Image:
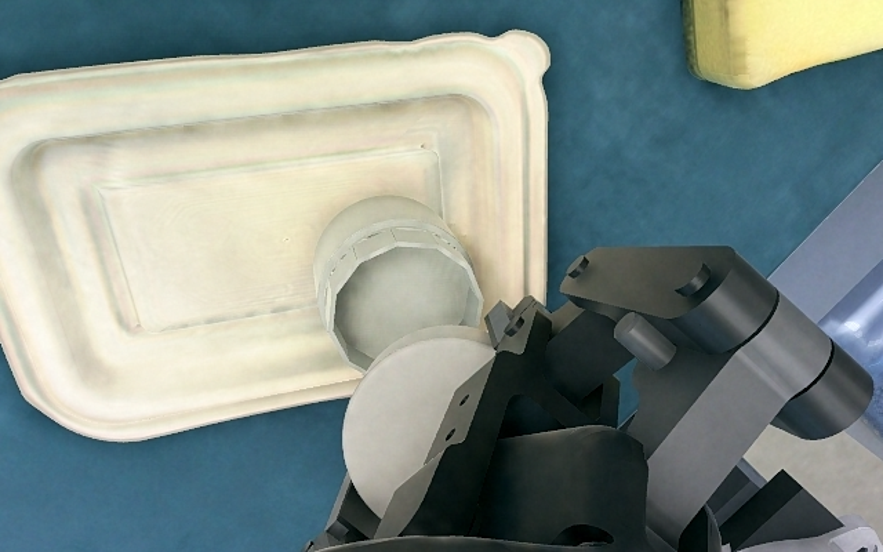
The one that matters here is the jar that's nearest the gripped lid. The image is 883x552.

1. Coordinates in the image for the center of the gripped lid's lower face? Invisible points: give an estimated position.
[451, 421]
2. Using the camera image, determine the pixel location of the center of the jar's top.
[407, 315]
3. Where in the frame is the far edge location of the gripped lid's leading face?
[481, 510]
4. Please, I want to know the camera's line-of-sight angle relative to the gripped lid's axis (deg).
21
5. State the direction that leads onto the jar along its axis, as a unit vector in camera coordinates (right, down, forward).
[-0.22, -0.38, 0.90]
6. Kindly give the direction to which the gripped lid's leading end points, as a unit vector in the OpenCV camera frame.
[0.06, -0.13, 0.99]
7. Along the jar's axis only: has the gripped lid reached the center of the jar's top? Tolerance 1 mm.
no
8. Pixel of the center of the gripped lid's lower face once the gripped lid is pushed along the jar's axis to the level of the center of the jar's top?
[429, 366]
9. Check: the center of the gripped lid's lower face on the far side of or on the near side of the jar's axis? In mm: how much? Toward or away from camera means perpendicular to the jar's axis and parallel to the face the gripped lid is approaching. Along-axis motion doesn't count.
19.5 mm to the far side
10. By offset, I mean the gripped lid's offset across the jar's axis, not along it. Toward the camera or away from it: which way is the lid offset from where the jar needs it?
Away
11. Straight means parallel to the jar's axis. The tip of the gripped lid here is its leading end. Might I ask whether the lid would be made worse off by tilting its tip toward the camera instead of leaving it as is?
No
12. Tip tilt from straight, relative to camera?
20° away from the camera.
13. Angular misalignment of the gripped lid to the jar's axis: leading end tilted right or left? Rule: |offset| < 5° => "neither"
right
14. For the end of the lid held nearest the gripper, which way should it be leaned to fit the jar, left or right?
right
